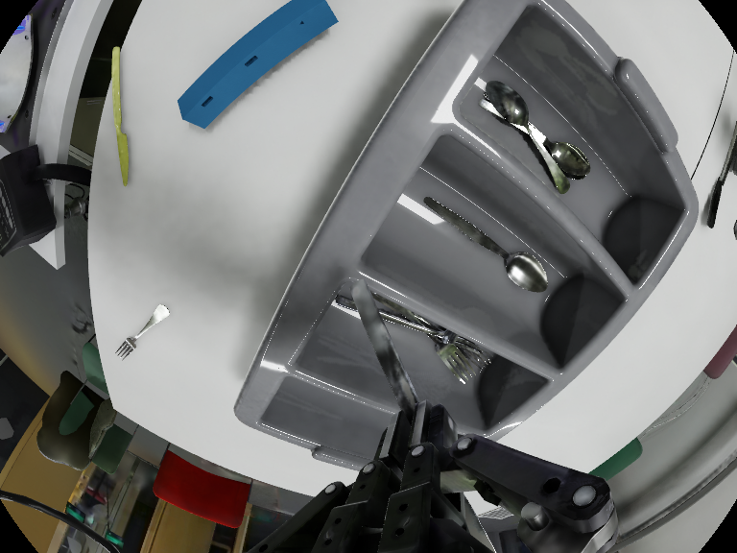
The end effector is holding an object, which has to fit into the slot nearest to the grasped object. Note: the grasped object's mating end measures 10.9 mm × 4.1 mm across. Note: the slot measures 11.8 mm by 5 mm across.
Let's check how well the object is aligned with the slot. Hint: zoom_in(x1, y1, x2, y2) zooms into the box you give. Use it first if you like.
zoom_in(110, 0, 500, 390)
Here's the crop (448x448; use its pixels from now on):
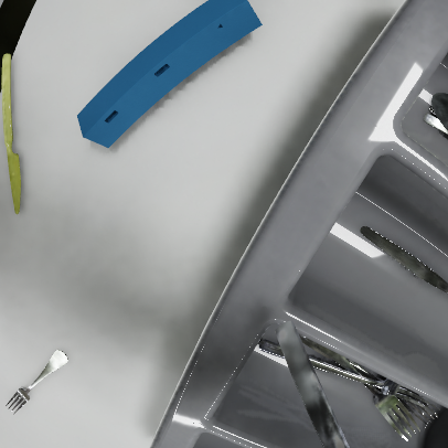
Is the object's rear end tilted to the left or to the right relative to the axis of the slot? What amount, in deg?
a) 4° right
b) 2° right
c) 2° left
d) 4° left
d
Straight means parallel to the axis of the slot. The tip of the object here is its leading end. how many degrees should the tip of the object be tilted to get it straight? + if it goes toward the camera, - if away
+20°
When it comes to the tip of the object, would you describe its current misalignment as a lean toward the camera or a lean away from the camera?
Away
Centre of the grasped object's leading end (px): (283, 325)
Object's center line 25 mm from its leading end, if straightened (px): (307, 368)
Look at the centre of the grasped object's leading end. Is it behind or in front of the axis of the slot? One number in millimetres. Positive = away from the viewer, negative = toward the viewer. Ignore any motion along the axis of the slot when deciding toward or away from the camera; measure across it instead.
4
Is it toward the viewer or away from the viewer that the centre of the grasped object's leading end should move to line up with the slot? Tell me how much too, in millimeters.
4 mm toward
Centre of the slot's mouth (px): (162, 70)
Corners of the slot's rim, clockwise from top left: (153, 74), (166, 63), (170, 66), (157, 77)
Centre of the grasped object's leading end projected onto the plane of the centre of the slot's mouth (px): (151, 81)
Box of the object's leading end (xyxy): [273, 319, 293, 331]
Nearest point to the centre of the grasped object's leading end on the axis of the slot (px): (300, 315)
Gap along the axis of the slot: 197 mm
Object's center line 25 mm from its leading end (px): (302, 369)
